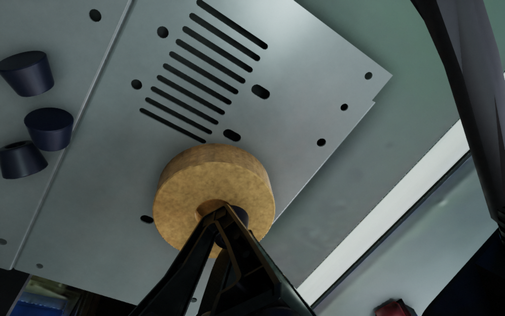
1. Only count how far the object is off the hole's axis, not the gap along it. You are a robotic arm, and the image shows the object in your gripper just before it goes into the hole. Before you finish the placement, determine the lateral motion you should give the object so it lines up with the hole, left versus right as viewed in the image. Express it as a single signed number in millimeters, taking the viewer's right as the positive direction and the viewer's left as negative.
-6.9 mm
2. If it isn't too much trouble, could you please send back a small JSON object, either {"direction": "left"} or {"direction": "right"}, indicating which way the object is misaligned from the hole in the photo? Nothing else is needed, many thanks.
{"direction": "right"}
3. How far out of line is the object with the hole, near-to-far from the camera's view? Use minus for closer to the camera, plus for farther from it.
-2.7 mm
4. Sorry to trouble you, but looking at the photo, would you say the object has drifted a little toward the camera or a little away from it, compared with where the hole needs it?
toward
